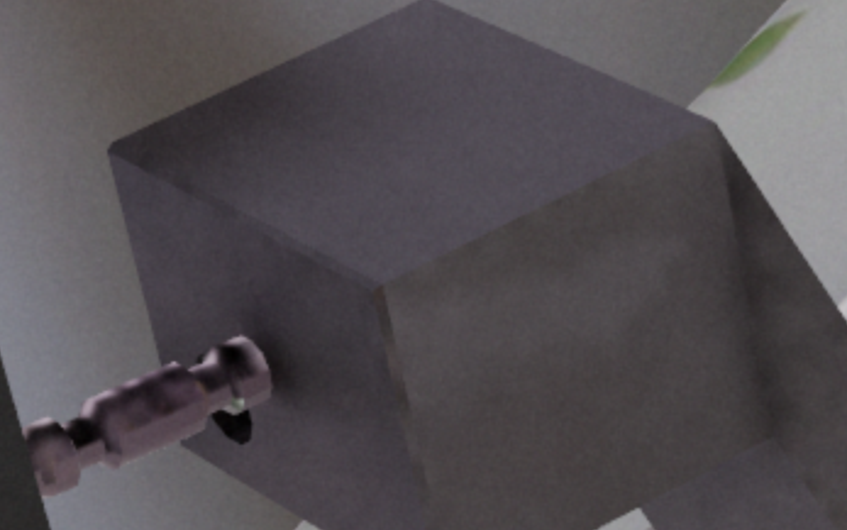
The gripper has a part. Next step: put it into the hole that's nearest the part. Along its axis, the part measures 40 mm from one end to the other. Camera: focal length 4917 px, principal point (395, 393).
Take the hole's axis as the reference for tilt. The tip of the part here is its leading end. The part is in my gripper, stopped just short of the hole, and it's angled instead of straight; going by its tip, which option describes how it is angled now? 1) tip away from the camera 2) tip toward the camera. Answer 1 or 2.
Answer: 1

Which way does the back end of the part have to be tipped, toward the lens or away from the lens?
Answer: Away from the lens

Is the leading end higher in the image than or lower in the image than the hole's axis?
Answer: higher

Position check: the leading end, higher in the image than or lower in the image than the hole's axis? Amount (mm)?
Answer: higher, 1.0 mm

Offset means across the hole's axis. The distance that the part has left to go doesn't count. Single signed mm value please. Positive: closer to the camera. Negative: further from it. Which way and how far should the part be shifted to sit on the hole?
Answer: -8.6

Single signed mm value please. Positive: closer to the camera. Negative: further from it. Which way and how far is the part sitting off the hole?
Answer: 8.6
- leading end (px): (252, 368)
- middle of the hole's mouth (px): (223, 398)
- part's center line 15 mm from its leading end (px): (75, 446)
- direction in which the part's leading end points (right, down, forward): [0.80, -0.36, 0.47]
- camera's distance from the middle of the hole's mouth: 35.6 cm

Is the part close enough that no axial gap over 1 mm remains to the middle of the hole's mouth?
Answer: yes
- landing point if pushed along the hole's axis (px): (258, 365)
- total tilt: 5 degrees
